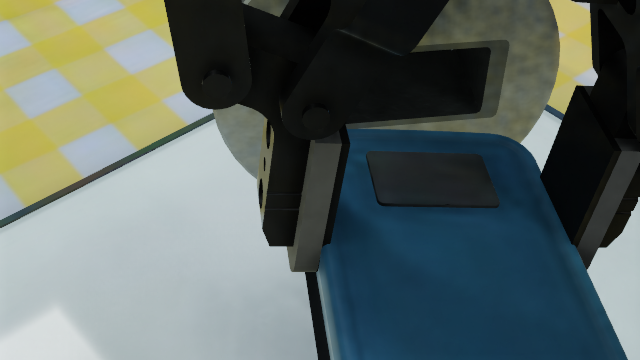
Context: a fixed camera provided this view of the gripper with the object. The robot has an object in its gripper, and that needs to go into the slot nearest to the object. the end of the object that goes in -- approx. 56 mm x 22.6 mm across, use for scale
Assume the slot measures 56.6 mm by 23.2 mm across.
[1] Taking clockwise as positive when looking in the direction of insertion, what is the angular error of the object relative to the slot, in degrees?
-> 8°
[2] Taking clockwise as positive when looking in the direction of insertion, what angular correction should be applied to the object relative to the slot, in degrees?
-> -8°
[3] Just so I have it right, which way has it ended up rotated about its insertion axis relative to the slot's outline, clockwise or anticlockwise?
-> Clockwise
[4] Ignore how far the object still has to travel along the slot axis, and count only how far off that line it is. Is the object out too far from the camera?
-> No
